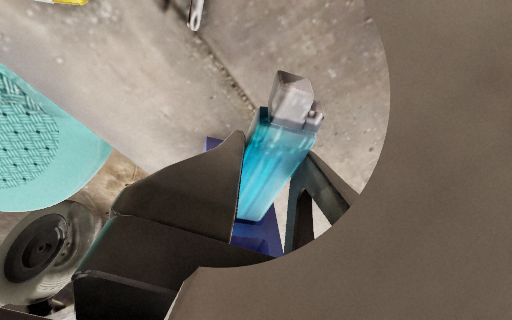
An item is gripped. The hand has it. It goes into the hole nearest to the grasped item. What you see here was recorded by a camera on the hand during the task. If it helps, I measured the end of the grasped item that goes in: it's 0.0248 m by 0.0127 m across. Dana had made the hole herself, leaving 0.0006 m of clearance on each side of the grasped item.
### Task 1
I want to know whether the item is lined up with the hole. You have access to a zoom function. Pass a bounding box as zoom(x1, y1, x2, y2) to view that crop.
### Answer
zoom(170, 50, 390, 270)
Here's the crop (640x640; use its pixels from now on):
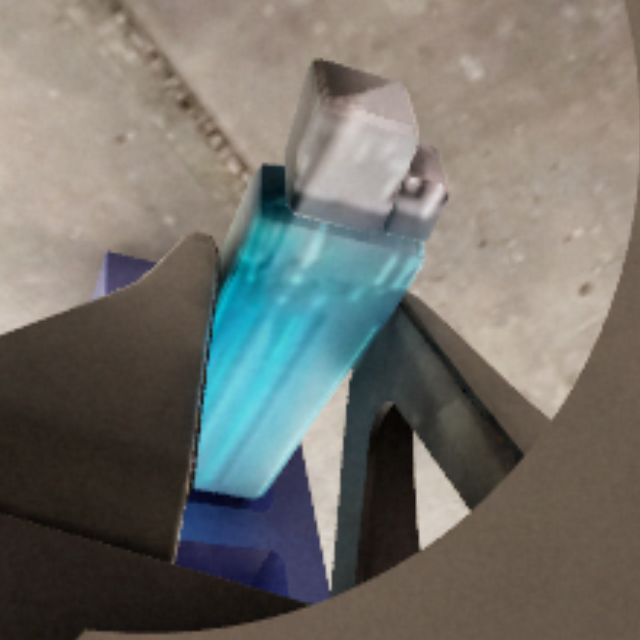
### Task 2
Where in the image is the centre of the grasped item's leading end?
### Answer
(201, 469)
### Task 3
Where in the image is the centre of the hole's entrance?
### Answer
(208, 474)
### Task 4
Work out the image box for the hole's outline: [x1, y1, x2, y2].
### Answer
[140, 440, 273, 511]
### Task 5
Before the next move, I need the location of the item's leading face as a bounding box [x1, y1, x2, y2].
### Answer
[139, 440, 260, 502]
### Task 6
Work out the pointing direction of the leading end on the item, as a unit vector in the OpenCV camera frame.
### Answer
[-0.30, 0.65, 0.70]
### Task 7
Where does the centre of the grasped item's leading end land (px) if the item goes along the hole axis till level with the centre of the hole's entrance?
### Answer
(199, 472)
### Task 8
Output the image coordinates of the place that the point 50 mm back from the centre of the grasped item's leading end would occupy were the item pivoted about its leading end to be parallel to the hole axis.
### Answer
(306, 258)
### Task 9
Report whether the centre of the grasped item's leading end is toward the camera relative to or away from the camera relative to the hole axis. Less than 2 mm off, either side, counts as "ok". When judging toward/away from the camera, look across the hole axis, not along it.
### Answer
ok
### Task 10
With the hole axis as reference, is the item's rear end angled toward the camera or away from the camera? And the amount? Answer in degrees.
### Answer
toward, 9 deg
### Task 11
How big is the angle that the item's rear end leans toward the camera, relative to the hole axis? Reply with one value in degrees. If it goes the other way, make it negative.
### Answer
9
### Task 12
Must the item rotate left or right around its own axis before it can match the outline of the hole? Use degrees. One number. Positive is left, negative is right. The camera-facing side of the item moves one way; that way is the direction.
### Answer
-2
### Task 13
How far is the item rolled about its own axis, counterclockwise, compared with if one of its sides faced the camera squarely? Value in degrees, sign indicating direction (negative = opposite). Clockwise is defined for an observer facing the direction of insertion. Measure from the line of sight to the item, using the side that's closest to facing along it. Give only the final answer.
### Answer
21
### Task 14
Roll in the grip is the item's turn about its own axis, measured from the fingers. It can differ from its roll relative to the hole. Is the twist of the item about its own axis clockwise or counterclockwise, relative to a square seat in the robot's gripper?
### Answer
counterclockwise
